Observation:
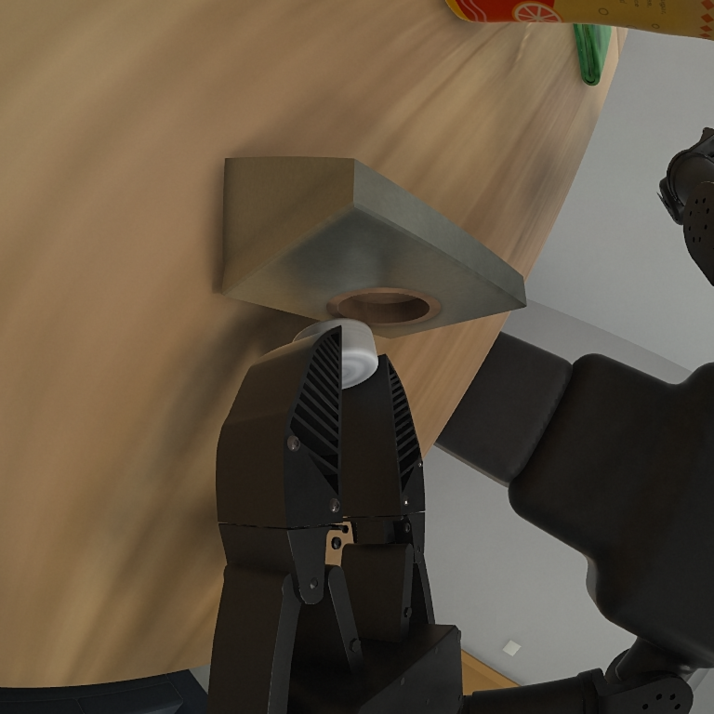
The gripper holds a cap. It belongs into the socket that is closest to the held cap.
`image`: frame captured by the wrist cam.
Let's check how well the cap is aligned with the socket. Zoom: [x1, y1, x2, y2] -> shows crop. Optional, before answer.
[180, 190, 490, 500]
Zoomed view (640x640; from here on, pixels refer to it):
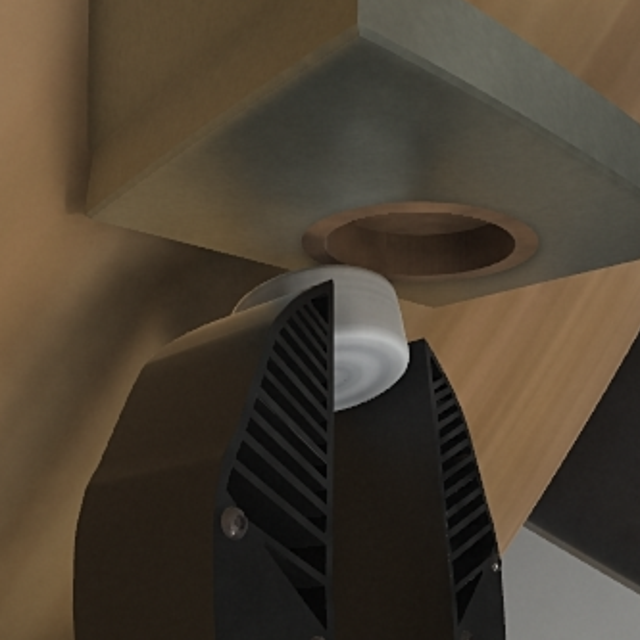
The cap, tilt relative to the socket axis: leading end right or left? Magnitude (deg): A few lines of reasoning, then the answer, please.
Leading end at [313, 315]
10 mm back along its center line: [323, 362]
If it were straight, that would be at [311, 368]
The difference has a component of 12.9 px right
At about 5.57 px/mm, that's 12.9 / 5.57 = 2.3 mm
Its rear end leans asin(2.3 / 10) = 13° that way, so its leading end points left
=> 13° left
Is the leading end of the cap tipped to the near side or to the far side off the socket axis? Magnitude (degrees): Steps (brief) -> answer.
If it were straight, the cap would be seen about 76° from end-on
It's seen about 58° from end-on
Its rear end leans 76 - 58 = 18° to the near side, so its leading end points to the far side
=> 18° to the far side
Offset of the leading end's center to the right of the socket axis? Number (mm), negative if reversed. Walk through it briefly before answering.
Leading end at [313, 315], socket at [419, 247]
Gap along the axis ≈ 8.3 mm
Pushed straight in, it lands at [315, 272]
Its miss has a component of 104.0 px left
Scale that way ≈ 5.67 px/mm
Offset = 104.0 / 5.67 = 18.3 mm
=> -18.3
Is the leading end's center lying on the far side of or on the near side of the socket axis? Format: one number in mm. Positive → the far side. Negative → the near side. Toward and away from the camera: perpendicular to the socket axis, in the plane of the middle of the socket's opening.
15.4
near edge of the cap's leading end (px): [302, 267]
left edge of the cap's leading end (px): [229, 330]
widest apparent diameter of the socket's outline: 191 px
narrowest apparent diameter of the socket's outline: 64 px
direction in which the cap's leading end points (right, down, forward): [-0.22, -0.85, 0.48]
